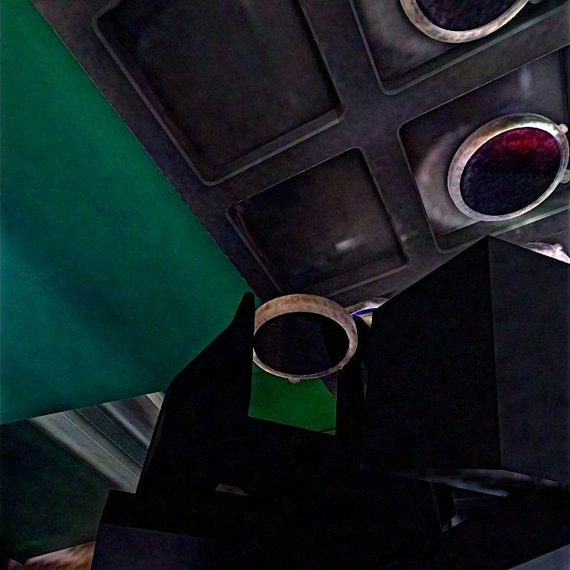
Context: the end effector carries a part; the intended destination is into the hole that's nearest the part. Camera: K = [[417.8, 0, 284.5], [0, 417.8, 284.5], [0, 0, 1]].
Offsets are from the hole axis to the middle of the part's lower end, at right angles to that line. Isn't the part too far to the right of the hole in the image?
No
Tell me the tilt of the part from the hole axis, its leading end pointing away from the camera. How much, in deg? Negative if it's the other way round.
0
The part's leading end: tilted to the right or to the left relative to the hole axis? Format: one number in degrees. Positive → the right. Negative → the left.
1
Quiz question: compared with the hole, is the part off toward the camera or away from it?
Away from it
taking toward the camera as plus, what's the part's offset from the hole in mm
-21 mm
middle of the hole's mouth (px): (321, 239)
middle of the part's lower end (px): (300, 331)
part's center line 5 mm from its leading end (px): (300, 340)
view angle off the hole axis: 35°
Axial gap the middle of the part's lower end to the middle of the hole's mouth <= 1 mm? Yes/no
no
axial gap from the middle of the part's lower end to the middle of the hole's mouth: 35 mm
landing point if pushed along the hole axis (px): (299, 277)
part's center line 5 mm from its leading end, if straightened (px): (300, 340)
